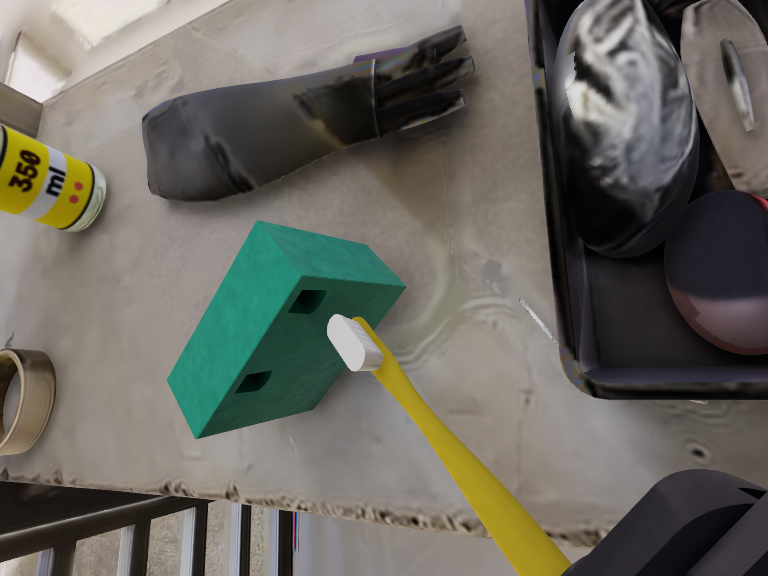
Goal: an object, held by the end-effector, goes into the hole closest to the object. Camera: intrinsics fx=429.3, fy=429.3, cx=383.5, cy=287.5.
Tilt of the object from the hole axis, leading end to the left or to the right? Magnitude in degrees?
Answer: 2.0 deg right
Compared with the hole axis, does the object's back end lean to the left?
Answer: yes
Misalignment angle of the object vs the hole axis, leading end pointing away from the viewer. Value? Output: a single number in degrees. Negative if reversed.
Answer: 18.6
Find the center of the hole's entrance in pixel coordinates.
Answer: x=308, y=301
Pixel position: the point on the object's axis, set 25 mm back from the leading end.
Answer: x=369, y=358
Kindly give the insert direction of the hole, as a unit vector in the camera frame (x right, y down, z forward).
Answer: [-0.60, -0.65, 0.46]
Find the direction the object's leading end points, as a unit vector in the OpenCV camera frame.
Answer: [-0.48, -0.50, 0.72]
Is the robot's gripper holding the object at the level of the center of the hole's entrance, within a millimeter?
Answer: no
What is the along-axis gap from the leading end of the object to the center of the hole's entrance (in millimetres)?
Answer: 17.4
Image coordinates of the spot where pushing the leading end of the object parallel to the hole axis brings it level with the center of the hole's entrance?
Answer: x=319, y=294
